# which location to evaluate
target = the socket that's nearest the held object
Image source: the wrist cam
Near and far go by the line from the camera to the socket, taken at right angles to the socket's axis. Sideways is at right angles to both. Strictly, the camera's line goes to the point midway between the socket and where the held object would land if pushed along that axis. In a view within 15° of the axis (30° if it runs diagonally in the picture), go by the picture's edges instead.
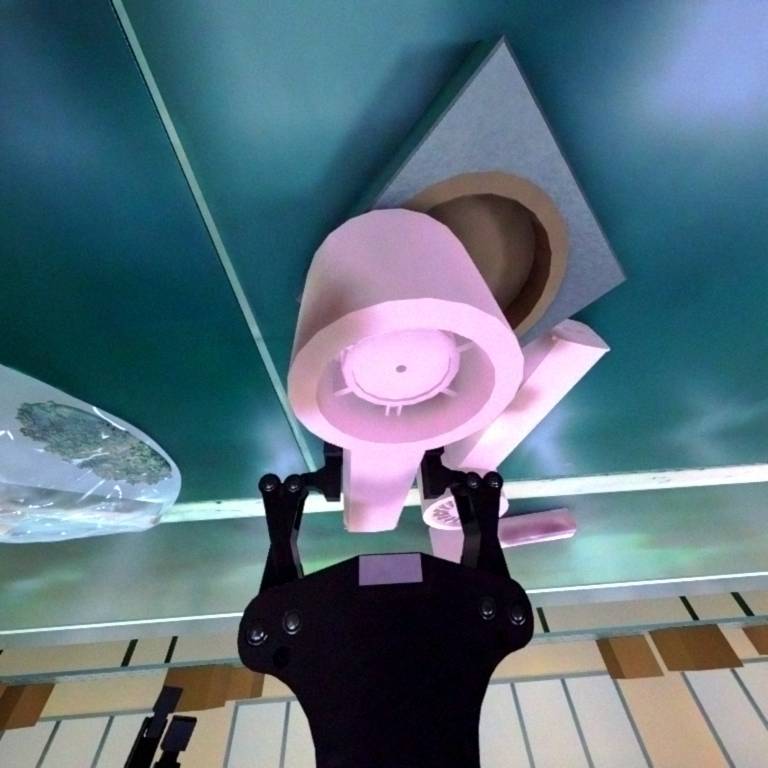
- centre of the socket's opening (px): (461, 291)
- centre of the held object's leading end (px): (389, 297)
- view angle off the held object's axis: 33.1°
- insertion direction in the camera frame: [-0.06, -0.72, 0.69]
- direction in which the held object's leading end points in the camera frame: [-0.08, -0.75, 0.66]
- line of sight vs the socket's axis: 33.5°
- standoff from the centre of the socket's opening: 3.4 mm
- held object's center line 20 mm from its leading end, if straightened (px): (394, 329)
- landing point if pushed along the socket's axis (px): (389, 292)
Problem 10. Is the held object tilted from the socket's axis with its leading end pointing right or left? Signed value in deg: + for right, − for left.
-0.1
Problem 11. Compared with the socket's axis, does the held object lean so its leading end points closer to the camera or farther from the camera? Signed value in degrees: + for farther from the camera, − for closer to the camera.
-2.7
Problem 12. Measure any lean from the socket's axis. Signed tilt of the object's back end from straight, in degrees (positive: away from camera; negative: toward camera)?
+2.7°
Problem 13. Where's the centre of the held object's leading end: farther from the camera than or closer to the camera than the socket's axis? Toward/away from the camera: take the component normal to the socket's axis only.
closer
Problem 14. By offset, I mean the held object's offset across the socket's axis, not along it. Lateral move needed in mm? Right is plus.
25.9 mm
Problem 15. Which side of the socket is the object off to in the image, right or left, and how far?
Left, 25.9 mm
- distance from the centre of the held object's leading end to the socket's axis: 27.8 mm
